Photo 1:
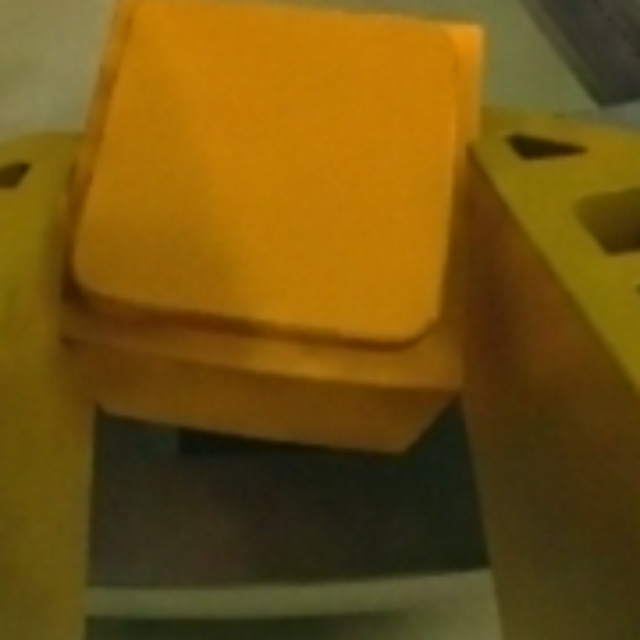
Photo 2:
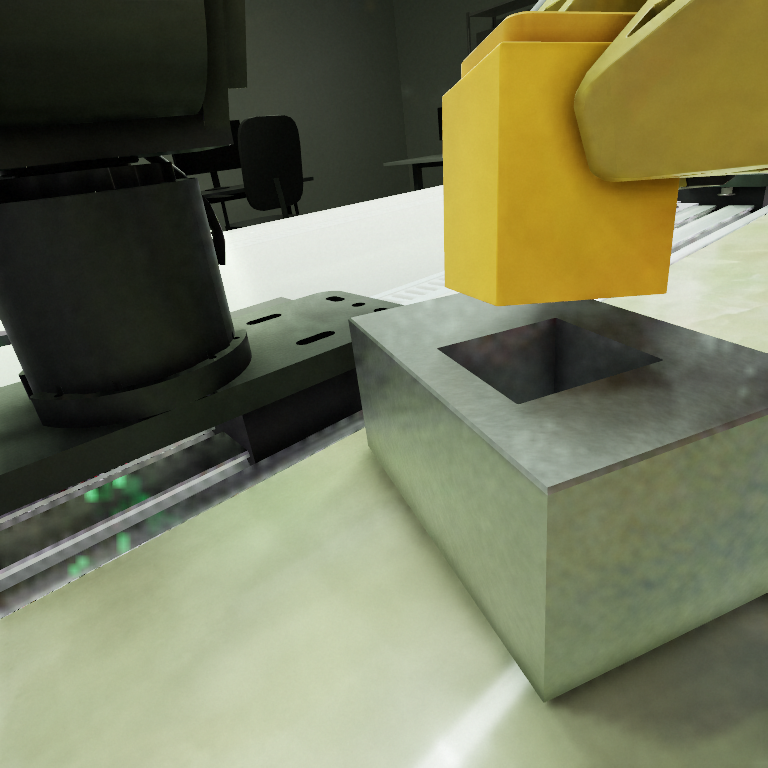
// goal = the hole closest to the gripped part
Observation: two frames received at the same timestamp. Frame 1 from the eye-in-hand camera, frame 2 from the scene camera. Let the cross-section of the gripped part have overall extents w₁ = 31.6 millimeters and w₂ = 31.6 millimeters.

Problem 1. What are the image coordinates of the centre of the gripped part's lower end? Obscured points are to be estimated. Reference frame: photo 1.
(275, 300)

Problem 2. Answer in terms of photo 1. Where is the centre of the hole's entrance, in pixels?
(274, 327)

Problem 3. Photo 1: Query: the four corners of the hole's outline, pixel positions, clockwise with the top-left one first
(147, 220), (396, 200), (420, 440), (138, 455)

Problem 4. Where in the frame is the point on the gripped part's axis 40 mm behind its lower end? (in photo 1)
(274, 169)

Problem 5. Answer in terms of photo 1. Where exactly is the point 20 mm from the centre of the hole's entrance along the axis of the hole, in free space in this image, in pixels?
(252, 265)

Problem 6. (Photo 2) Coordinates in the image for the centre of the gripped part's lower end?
(542, 290)

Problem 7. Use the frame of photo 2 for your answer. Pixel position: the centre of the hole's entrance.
(539, 353)

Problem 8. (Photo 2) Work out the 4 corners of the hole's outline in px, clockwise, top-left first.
(436, 348), (555, 317), (664, 360), (517, 404)

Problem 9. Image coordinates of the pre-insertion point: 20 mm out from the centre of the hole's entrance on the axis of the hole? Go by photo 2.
(540, 257)

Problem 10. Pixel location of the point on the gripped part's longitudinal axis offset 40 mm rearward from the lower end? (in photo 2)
(551, 62)

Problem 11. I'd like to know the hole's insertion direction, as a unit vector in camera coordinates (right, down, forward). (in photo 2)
[0.12, 0.90, 0.42]

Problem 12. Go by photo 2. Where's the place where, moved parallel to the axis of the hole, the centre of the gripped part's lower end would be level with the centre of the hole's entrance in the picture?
(541, 349)

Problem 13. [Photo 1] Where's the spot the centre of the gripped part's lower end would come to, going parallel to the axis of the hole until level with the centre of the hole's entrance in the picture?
(287, 337)

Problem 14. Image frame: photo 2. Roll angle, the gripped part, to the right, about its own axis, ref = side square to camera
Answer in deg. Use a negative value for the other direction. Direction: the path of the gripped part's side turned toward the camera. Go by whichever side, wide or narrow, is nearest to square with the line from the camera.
26

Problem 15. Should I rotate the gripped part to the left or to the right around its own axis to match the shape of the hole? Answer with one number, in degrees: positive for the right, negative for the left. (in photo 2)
10

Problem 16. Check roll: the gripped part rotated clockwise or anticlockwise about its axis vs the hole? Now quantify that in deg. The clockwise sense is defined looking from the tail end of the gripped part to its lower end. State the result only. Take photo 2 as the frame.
clockwise, 10°

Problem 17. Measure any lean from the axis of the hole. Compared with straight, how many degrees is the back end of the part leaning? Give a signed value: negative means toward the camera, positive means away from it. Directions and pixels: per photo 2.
+9°

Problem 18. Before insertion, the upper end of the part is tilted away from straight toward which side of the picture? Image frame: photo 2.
Right

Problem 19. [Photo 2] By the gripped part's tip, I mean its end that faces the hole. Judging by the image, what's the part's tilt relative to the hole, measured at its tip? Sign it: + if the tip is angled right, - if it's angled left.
-2°

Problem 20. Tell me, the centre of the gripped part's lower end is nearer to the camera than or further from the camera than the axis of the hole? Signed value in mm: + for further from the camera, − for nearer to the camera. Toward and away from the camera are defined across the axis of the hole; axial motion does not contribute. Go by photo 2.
2

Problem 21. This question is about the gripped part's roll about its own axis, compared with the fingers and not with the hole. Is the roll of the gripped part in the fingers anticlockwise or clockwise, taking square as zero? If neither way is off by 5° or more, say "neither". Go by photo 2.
clockwise

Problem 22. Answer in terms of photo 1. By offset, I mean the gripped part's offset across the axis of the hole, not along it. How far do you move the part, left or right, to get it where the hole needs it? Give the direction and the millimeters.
1 mm left

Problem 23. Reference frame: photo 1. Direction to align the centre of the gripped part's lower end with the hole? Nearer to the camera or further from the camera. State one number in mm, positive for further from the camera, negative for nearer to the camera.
2
